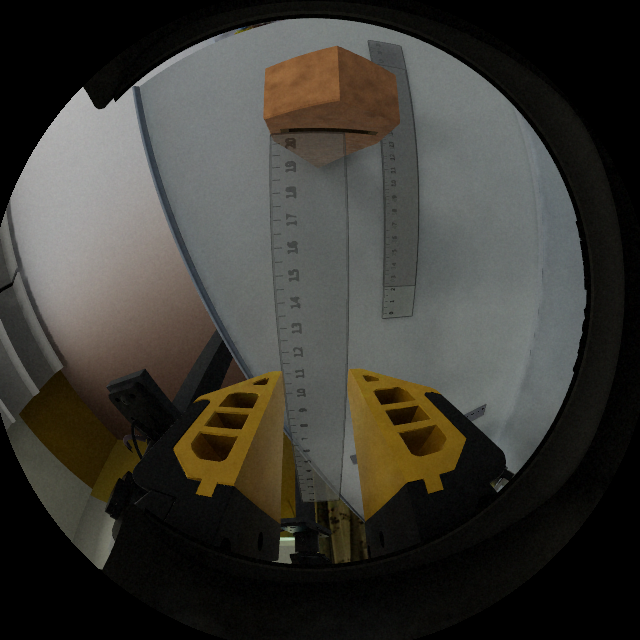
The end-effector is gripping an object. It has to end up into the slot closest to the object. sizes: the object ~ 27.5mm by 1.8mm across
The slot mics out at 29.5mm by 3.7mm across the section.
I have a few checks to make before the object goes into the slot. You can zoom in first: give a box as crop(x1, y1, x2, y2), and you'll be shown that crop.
crop(140, 80, 420, 360)
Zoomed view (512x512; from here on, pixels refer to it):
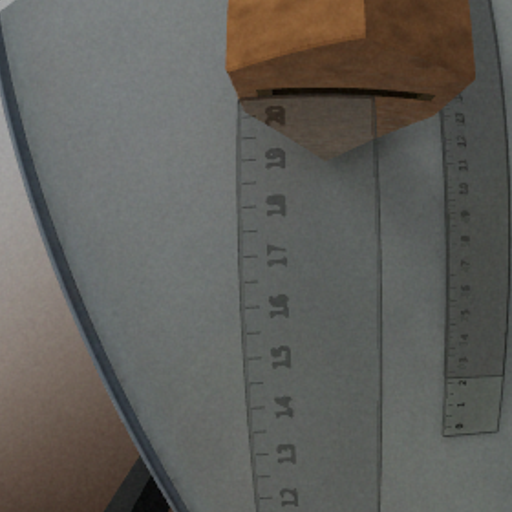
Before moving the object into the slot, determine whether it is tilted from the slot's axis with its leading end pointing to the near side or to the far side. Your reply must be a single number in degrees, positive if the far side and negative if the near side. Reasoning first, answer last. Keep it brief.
If it were straight, the object would be seen about 69° from end-on
It's seen about 61° from end-on
Its tail end leans 69 - 61 = 8° to the near side, so its leading end points to the far side
=> 8
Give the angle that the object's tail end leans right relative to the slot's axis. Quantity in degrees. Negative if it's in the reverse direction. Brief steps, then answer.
Leading end at [306, 95]
50 mm back along its center line: [312, 330]
If it were straight, that would be at [310, 326]
The difference has a component of 2.7 px right
At about 4.92 px/mm, that's 2.7 / 4.92 = 0.5 mm
Its tail end leans asin(0.5 / 50) = 1° that way, so its leading end points left
=> 1
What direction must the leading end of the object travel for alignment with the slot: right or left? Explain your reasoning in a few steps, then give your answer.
Leading end at [306, 95], slot at [347, 91]
Gap along the axis ≈ 0.3 mm
Pushed straight in, it lands at [306, 94]
Its miss has a component of 40.8 px left
Scale that way ≈ 5.04 px/mm
Offset = 40.8 / 5.04 = 8.1 mm
=> right
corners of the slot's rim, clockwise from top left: [271, 89], [422, 93], [417, 99], [272, 95]
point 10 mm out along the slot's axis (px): [347, 135]
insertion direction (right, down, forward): [-0.01, -0.90, -0.44]
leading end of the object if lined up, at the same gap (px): [347, 92]
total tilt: 8 deg
